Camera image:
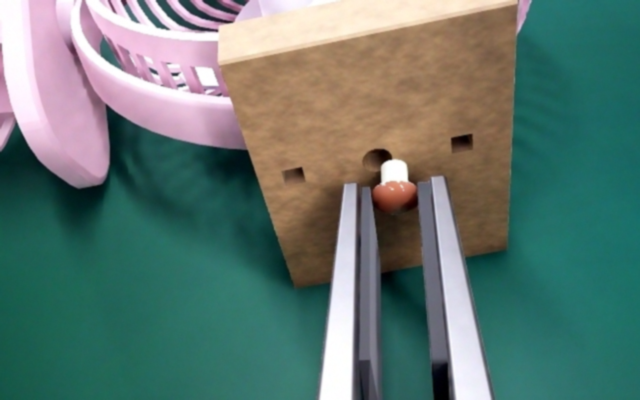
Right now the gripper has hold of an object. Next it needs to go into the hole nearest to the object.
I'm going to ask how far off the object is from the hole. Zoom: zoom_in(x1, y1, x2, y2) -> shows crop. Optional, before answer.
zoom_in(340, 130, 460, 250)
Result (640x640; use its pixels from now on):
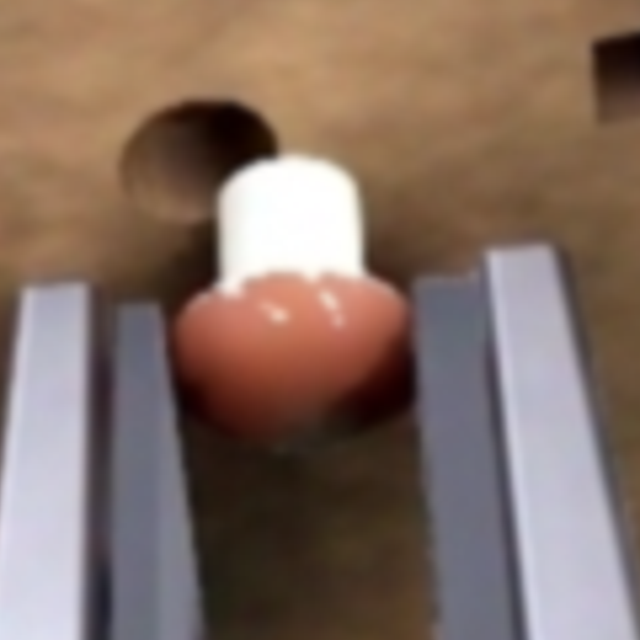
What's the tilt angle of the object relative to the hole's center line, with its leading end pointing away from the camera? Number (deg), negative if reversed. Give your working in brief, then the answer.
If it were straight, the object would be seen about 43° from end-on
It's seen about 51° from end-on
Its back end leans 51 - 43 = 8° away from the camera, so its leading end points towards the camera
Answer: -8
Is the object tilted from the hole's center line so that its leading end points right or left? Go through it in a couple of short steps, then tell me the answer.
Leading end at (288, 202)
10 mm back along its center line: (297, 369)
If it were straight, that would be at (326, 346)
The difference has a component of 33.0 px left
At about 21.71 px/mm, that's 33.0 / 21.71 = 1.5 mm
Its back end leans asin(1.5 / 10) = 9° that way, so its leading end points right
Answer: right
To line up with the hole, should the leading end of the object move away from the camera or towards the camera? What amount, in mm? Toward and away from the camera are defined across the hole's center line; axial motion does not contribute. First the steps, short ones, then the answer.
Leading end at (288, 202), hole at (198, 161)
Gap along the axis ≈ 0.9 mm
Pushed straight in, it lands at (285, 190)
Its miss has a component of 49.4 px away from the camera
Scale that way ≈ 15.24 px/mm
Offset = 49.4 / 15.24 = 3.2 mm
Answer: towards, 3.2 mm
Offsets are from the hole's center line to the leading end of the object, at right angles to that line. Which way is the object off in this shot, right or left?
It's off to the right.
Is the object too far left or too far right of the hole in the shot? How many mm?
Right, 3.7 mm
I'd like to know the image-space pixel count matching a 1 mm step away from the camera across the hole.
15.4
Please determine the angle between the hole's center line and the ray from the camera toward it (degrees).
42°
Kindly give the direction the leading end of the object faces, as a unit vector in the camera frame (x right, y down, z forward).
[0.03, -0.80, 0.59]
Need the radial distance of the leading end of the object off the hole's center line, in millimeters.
4.9 mm
